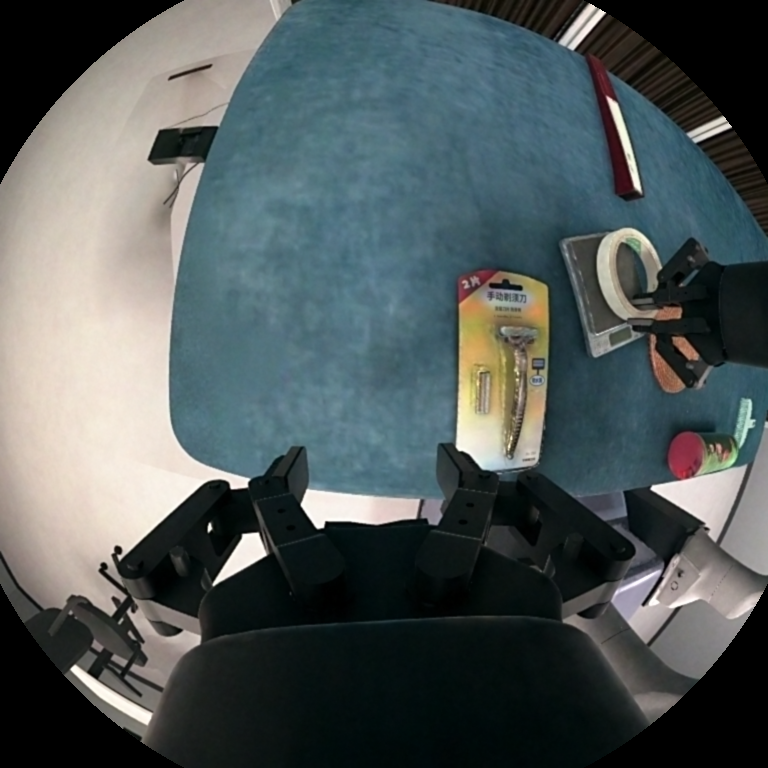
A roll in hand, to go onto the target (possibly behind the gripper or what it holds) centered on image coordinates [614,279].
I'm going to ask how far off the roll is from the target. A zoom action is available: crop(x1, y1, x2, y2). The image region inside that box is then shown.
crop(500, 180, 700, 380)
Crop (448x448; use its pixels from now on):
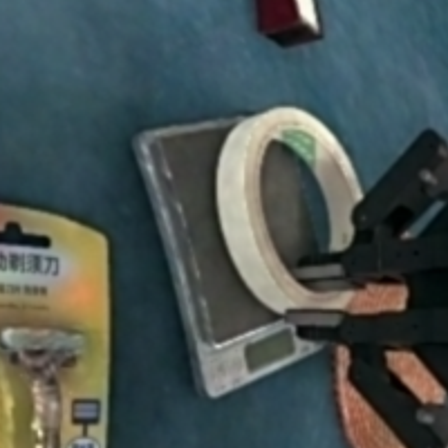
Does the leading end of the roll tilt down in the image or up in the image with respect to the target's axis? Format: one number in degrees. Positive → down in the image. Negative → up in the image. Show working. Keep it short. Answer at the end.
Leading end at (284, 214)
10 mm back along its center line: (298, 212)
If it were straight, that would be at (299, 212)
The difference has a component of 0.0 px up in the image
At about 2.12 px/mm, that's 0.0 / 2.12 = 0.0 mm
Its tail end leans asin(0.0 / 10) = 0° that way
Final answer: 0
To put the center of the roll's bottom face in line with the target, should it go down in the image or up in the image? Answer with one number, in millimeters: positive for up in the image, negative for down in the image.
-2.0
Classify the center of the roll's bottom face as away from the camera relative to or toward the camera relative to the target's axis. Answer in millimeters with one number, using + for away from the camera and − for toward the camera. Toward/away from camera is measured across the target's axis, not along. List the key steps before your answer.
Leading end at (284, 214), target at (256, 223)
Gap along the axis ≈ 5.2 mm
Pushed straight on, it lands at (277, 216)
Its miss has a component of 22.6 px away from the camera
Scale that way ≈ 1.19 px/mm
Offset = 22.6 / 1.19 = 19.0 mm
Final answer: 19.0
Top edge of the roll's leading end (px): (257, 116)
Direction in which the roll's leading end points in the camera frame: [-0.02, -0.17, 0.99]
